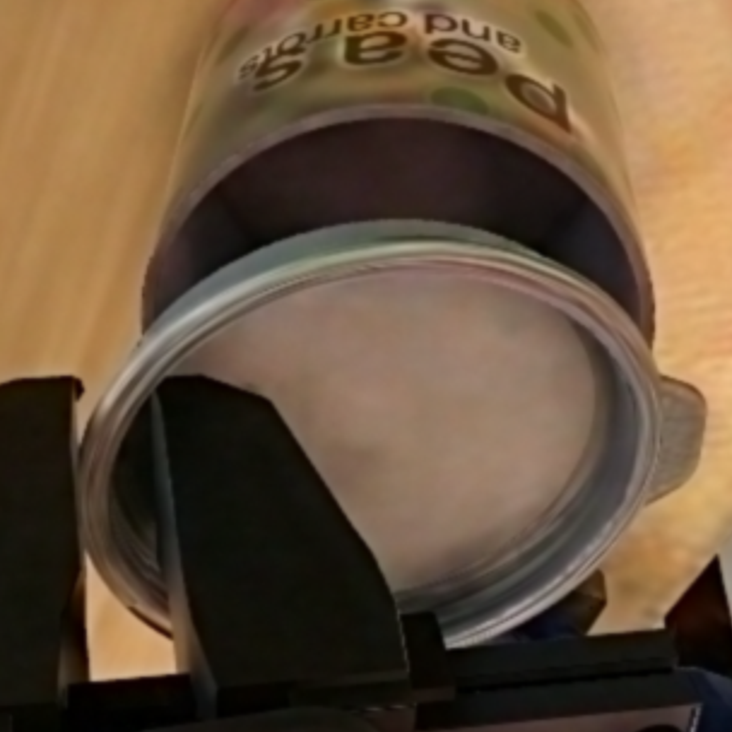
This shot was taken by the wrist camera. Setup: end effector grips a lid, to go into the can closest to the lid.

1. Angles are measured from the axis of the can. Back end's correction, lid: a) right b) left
b
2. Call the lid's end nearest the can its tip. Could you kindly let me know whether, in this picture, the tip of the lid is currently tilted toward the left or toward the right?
The tip is tilted toward the left.
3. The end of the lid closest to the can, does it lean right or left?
It leans left.
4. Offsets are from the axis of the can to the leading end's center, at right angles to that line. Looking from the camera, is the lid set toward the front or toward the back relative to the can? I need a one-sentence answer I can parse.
It is set toward the front.
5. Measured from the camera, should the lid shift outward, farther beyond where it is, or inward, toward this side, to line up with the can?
Outward
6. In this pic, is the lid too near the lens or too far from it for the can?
Too near
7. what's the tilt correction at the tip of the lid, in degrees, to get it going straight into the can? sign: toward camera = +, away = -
-6°
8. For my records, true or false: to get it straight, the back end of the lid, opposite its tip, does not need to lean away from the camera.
True
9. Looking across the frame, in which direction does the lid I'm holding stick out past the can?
To the left.
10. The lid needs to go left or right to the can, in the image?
Right
